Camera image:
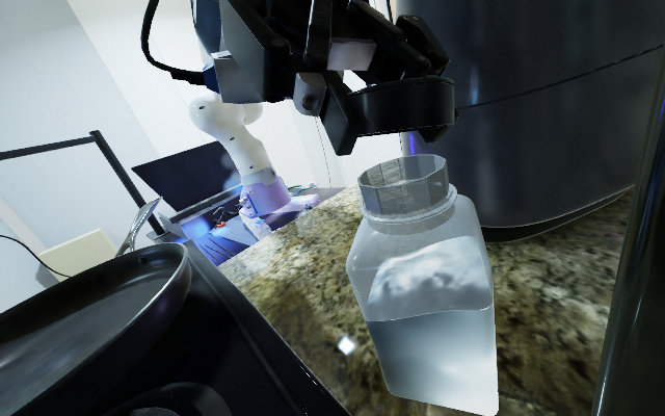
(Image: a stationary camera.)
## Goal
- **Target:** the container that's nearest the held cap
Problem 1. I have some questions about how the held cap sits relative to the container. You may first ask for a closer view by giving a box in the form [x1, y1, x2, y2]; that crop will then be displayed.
[310, 20, 490, 200]
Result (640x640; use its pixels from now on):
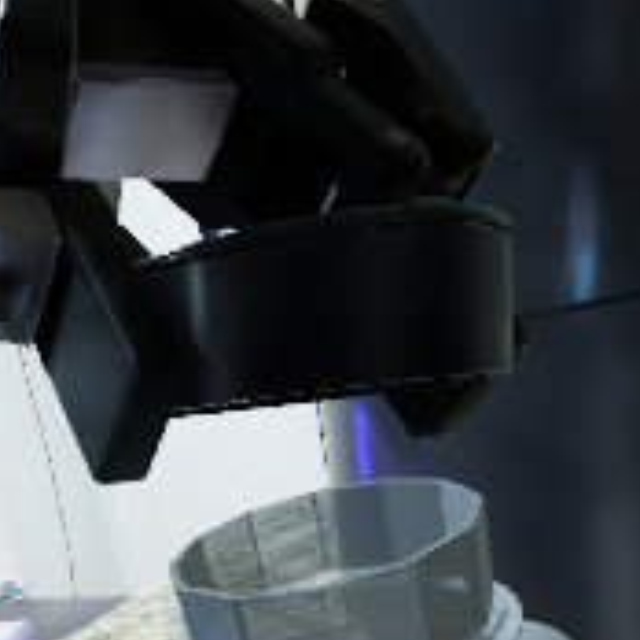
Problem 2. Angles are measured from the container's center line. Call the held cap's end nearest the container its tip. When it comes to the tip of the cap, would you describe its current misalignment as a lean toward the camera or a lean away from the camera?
Toward
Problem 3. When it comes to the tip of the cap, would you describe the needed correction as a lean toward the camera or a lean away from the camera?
Away
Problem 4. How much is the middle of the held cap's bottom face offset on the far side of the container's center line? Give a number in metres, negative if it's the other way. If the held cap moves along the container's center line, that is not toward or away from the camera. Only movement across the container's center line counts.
-0.002
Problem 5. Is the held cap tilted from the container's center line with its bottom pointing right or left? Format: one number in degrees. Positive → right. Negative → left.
-9
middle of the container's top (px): (315, 532)
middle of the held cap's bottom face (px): (303, 400)
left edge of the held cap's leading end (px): (120, 422)
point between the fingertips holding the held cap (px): (336, 432)
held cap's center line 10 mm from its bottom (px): (299, 328)
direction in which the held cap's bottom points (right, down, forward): [0.11, 0.96, 0.25]
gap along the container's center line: 0.021 m
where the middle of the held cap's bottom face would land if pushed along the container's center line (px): (329, 533)
